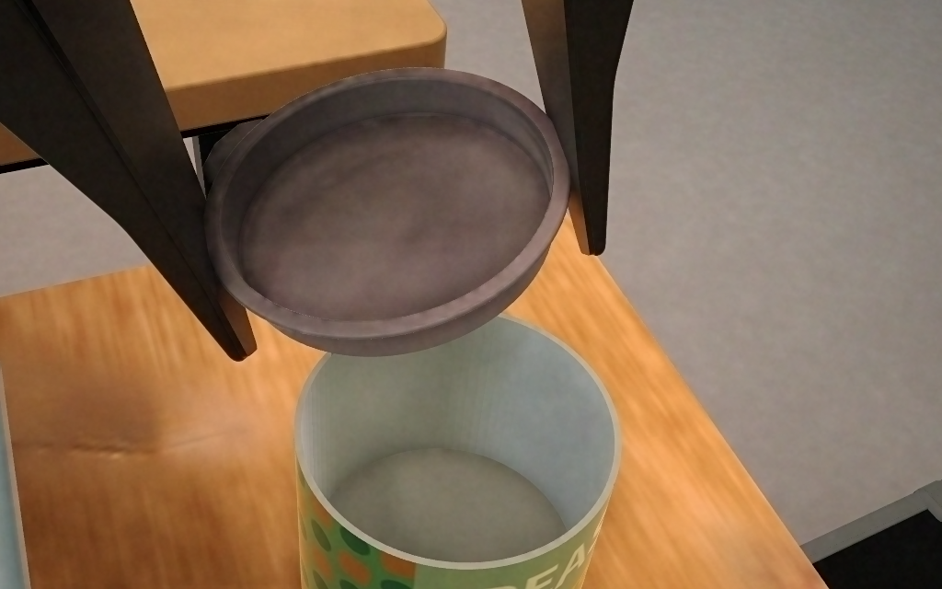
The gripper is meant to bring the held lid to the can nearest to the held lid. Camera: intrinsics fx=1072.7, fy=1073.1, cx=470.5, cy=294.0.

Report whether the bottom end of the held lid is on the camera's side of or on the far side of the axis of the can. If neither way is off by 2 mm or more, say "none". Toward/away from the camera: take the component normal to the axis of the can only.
Far side

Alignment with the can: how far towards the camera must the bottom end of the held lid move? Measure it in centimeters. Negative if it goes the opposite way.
2.04

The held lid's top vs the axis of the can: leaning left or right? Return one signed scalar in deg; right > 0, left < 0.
-12

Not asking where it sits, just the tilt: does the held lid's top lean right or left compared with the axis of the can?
Left

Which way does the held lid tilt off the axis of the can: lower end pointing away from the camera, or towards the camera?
Away

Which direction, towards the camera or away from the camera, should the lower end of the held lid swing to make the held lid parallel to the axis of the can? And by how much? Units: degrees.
Towards, 5°

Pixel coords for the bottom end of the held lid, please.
(395, 227)

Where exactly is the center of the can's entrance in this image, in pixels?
(458, 424)

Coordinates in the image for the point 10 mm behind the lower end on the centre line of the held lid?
(384, 189)

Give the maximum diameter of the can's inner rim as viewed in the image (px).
314 px

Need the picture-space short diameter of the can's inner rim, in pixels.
251 px

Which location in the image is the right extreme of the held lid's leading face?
(555, 215)

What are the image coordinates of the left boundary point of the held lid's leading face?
(240, 238)

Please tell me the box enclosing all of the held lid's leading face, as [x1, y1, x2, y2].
[239, 118, 554, 357]

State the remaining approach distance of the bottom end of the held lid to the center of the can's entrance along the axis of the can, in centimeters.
3.16 cm

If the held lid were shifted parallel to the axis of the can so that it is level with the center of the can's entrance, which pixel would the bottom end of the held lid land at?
(391, 341)

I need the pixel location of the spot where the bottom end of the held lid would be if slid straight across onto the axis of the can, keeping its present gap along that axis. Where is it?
(471, 311)
